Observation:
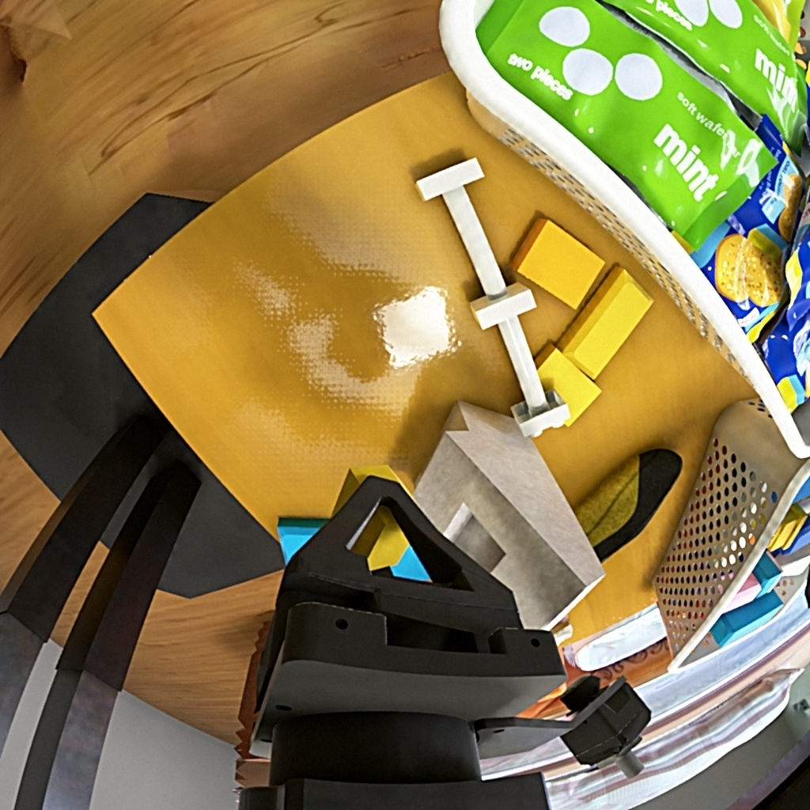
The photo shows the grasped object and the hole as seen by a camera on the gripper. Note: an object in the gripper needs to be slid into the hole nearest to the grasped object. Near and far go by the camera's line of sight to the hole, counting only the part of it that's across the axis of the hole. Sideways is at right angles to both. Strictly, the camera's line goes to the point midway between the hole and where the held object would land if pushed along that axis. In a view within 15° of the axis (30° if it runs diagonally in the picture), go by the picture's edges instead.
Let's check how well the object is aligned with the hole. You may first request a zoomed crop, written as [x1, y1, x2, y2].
[250, 340, 550, 640]
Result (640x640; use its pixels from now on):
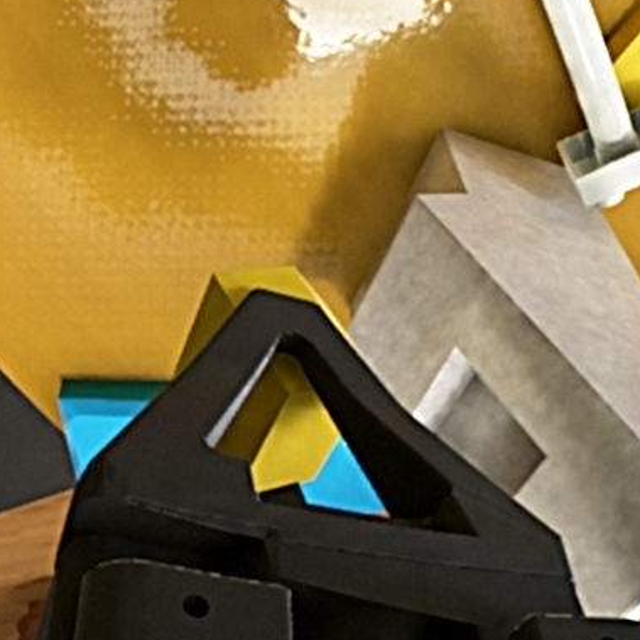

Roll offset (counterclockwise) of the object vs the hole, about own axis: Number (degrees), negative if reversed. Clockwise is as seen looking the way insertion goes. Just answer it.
-0.5

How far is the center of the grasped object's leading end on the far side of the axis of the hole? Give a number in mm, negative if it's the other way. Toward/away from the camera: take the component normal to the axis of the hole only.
1.9

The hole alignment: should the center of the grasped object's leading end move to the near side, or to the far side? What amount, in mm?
1.9 mm to the near side
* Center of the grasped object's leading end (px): (321, 371)
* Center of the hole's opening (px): (464, 449)
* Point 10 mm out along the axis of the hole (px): (434, 458)
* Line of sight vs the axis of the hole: 45.9 degrees
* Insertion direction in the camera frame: [0.79, 0.03, 0.61]
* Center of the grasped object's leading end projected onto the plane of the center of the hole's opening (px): (436, 351)
